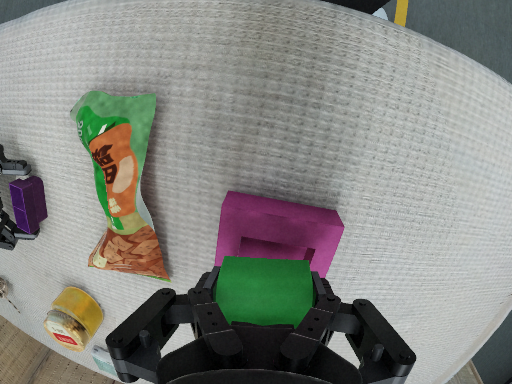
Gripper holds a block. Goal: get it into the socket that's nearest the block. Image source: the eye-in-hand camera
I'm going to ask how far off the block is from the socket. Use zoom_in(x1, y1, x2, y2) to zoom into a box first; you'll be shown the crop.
zoom_in(190, 190, 370, 370)
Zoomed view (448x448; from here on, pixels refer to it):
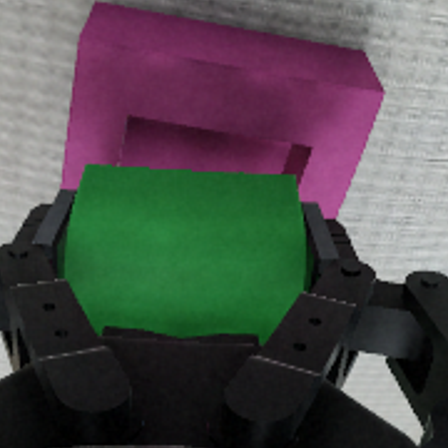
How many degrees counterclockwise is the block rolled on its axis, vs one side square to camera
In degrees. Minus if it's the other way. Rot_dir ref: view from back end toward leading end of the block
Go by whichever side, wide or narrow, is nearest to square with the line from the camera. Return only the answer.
0
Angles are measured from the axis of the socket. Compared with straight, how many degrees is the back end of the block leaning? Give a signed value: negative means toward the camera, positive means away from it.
-2°
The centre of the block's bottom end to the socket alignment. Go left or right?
Right
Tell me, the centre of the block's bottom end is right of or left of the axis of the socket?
Left
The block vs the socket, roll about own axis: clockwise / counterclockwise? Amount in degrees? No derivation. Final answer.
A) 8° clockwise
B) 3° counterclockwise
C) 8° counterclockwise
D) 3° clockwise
C
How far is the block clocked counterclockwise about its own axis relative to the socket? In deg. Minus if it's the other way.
+8
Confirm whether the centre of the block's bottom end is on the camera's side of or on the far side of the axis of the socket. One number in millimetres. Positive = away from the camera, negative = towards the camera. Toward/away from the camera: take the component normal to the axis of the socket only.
-5
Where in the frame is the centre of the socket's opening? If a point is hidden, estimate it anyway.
(201,204)
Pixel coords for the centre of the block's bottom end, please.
(185,249)
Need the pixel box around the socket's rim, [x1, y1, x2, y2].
[102, 114, 313, 276]
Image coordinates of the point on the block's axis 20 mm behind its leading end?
(182,292)
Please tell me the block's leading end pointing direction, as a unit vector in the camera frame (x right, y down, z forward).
[0.06, -0.33, 0.94]
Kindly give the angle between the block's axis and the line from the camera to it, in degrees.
41
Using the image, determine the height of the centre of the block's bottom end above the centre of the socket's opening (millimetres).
29
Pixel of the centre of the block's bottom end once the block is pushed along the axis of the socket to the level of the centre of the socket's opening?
(188,194)
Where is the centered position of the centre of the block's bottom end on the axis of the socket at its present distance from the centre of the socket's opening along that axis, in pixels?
(200,260)
